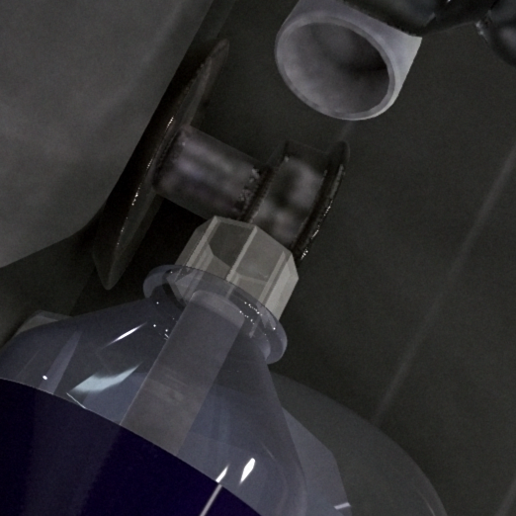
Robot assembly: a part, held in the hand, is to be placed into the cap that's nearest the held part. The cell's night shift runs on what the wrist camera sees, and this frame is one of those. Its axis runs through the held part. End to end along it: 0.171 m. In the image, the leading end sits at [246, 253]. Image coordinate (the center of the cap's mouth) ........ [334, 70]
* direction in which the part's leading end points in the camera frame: [0.42, -0.75, 0.51]
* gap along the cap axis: 35 mm
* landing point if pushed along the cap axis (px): [325, 111]
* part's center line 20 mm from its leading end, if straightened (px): [189, 357]
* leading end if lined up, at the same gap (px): [250, 217]
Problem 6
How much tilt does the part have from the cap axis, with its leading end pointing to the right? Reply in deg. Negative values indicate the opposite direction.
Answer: 0
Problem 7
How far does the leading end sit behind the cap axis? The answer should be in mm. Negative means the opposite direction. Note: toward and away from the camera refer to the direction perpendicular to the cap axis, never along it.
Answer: 11
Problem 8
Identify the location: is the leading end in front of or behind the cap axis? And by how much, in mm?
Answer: 11 mm behind
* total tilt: 1 deg
